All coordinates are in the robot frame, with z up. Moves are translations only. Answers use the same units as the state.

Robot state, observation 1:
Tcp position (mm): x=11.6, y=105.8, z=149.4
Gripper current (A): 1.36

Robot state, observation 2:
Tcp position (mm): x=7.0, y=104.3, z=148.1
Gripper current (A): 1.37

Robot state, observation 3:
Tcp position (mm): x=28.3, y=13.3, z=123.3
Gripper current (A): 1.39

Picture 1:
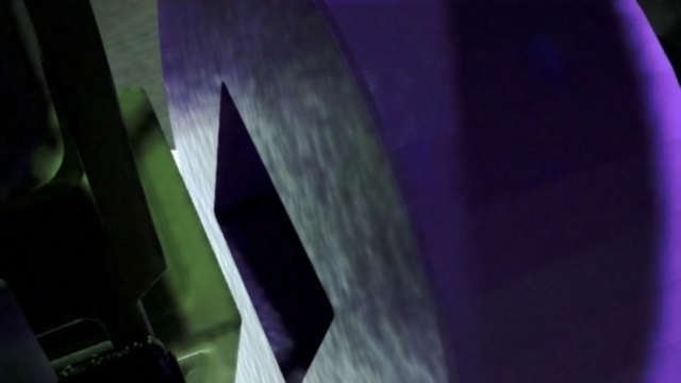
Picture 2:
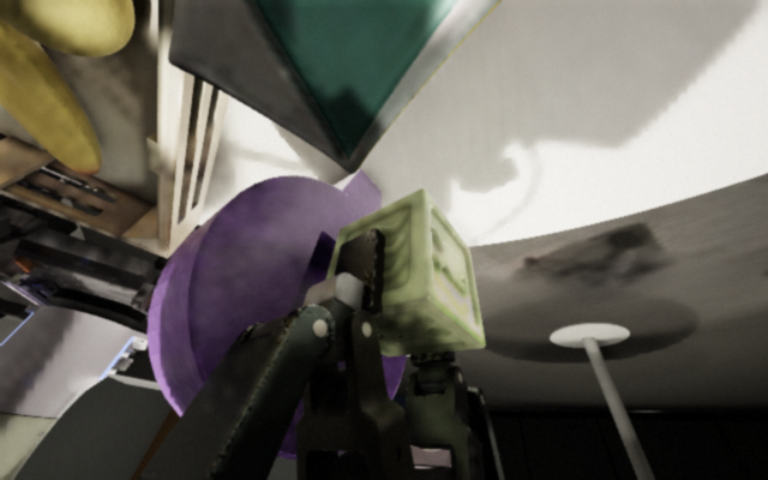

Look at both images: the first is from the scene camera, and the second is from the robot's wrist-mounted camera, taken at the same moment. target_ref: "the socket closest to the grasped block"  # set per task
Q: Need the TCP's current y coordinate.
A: 13.3 mm
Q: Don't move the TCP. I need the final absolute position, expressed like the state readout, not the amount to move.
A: x=28.3, y=13.3, z=123.3
